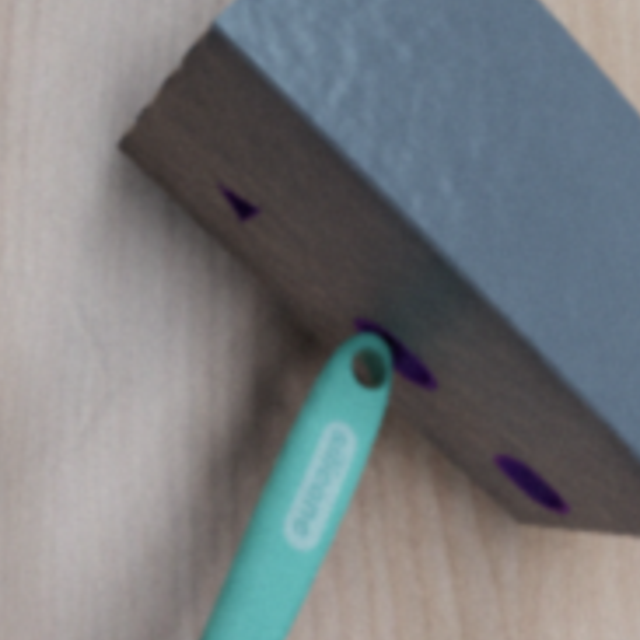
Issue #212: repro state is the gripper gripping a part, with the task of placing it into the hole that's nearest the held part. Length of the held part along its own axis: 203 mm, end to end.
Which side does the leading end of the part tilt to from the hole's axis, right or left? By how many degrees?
left, 11.7°

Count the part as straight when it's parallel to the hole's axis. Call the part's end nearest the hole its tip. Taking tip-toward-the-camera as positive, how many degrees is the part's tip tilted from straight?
-10.6 degrees

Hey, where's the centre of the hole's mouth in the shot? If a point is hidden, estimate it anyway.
(395, 354)

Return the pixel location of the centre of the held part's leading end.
(376, 338)

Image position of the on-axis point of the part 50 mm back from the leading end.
(269, 579)

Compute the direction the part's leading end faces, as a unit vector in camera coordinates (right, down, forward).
[0.36, -0.75, 0.56]

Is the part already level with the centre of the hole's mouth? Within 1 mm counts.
yes

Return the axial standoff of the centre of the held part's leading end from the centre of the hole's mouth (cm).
0.04 cm

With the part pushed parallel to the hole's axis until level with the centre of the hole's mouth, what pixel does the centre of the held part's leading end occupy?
(377, 336)

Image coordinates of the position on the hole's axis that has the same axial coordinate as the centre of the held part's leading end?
(394, 356)

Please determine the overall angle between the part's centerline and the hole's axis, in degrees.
15.8°
